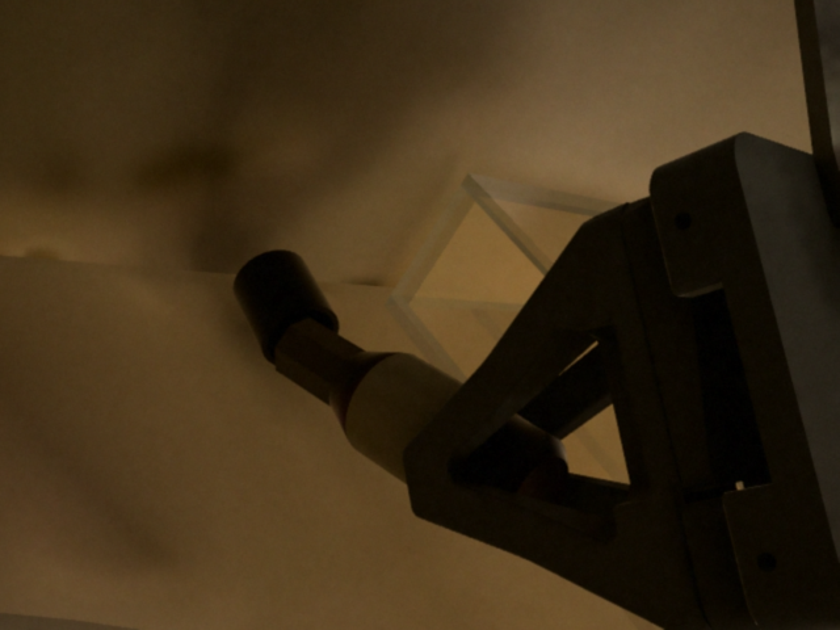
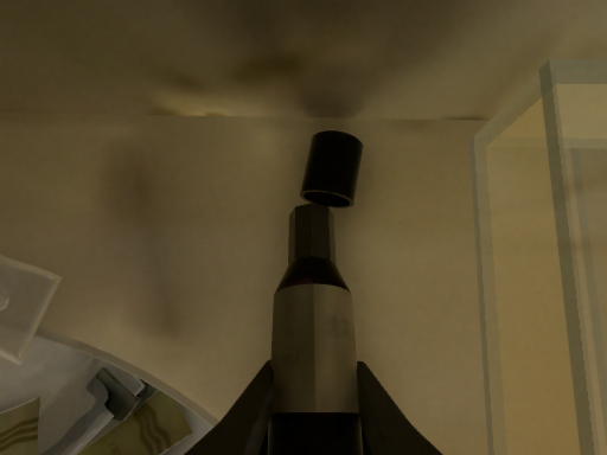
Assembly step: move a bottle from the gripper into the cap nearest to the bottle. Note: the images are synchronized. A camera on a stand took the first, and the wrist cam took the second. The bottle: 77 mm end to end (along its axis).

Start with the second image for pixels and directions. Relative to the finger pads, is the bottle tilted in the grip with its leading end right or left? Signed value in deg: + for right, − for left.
-1

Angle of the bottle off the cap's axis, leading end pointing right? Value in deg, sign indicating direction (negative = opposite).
-10

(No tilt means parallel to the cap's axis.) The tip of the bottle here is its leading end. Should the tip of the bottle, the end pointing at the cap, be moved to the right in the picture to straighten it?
Yes

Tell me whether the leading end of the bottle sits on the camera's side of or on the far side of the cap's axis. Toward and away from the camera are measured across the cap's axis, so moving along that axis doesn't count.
camera's side

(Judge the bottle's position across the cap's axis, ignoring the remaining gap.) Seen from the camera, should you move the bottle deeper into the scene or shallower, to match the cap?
Deeper

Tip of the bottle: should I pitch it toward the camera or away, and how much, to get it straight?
Toward, 19°

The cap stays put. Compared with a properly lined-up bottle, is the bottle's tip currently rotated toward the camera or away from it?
The tip is rotated 19° away from the camera.
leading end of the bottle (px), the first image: [300, 348]
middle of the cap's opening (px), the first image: [300, 336]
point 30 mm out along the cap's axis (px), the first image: [345, 419]
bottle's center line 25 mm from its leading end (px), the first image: [367, 391]
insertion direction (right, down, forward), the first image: [-0.42, -0.64, 0.64]
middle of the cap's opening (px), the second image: [326, 199]
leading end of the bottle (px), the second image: [311, 215]
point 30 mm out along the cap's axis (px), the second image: [312, 277]
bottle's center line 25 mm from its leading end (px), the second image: [312, 278]
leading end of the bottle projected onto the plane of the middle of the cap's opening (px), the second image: [315, 196]
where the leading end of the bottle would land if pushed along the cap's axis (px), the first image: [289, 329]
